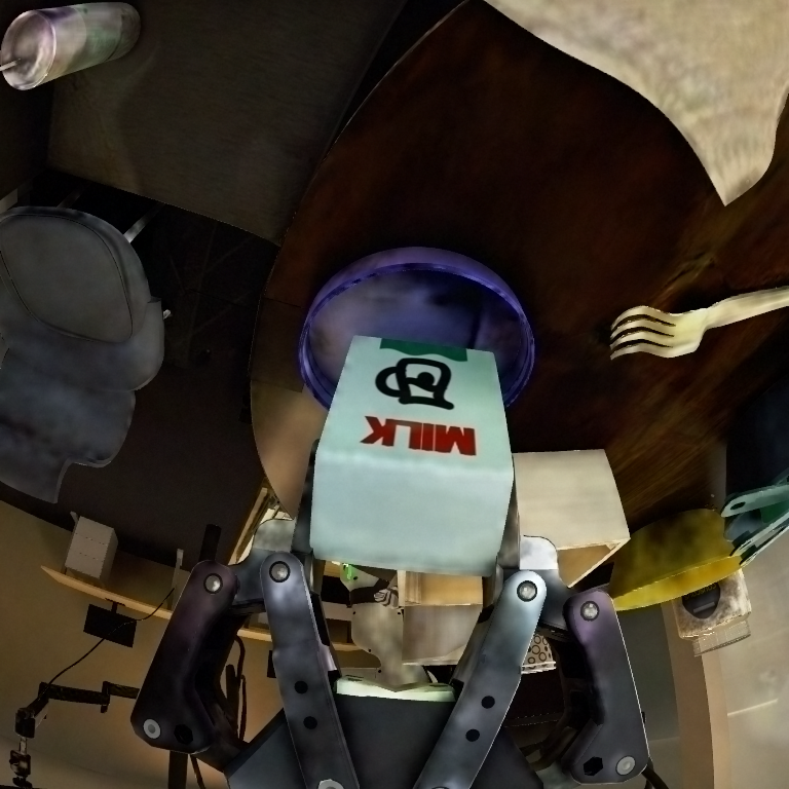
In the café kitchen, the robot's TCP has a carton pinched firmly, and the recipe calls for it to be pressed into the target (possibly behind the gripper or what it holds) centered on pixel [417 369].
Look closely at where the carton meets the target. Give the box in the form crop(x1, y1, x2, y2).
crop(150, 190, 600, 640)
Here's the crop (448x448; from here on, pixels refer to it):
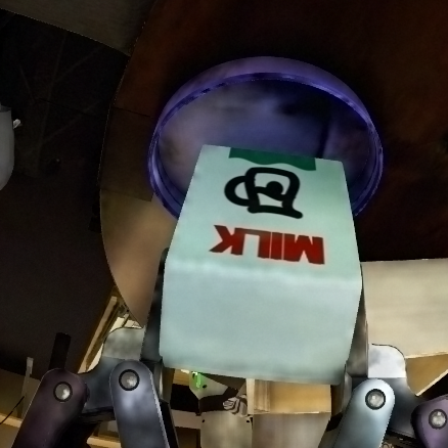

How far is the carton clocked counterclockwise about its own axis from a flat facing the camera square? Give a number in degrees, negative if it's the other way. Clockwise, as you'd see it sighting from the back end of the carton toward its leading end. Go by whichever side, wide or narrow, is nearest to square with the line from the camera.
-5

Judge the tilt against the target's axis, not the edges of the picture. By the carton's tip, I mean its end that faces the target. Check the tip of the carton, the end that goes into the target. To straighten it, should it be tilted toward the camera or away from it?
Toward the camera

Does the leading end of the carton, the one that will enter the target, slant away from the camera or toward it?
away

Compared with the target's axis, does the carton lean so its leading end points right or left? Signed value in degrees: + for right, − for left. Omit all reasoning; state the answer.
4

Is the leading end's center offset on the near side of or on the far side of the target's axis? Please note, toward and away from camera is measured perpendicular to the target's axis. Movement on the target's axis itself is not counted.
far side

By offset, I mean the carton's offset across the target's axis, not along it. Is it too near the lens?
No

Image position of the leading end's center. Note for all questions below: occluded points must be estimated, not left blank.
(266, 203)

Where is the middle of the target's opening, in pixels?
(266, 179)

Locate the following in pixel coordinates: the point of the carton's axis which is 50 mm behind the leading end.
(260, 310)

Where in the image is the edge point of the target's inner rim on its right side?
(380, 174)

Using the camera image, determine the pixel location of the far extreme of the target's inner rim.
(269, 246)

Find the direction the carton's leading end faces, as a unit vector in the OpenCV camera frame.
[0.08, -0.65, 0.75]

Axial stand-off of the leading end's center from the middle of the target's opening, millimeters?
8.6 mm

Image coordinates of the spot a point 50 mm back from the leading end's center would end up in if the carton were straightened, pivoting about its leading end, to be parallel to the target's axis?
(270, 321)

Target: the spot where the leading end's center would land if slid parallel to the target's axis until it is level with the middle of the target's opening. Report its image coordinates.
(266, 187)

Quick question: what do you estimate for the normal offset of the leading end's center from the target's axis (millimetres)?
5.1 mm
